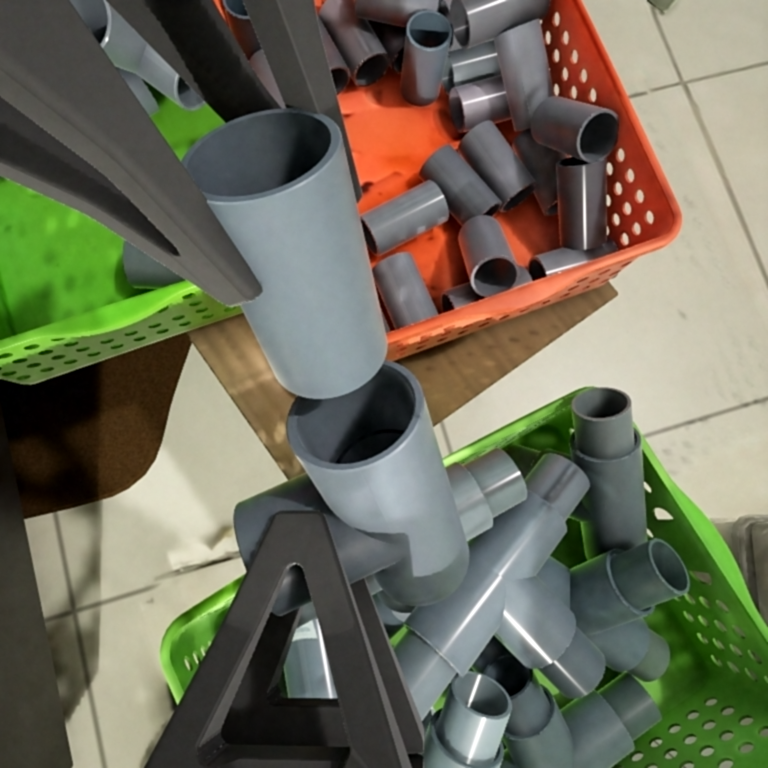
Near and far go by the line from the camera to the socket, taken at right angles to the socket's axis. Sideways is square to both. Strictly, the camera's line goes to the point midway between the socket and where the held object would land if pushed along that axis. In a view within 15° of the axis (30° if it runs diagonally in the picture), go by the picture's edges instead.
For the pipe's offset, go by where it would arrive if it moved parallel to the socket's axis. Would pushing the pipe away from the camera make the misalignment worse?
Yes

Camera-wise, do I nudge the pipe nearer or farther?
nearer

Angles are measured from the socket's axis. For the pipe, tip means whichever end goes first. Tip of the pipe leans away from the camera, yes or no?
Yes

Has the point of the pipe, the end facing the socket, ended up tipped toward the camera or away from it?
Away from it

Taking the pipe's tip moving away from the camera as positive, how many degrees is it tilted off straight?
6°

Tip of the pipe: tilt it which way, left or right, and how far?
3° to the right
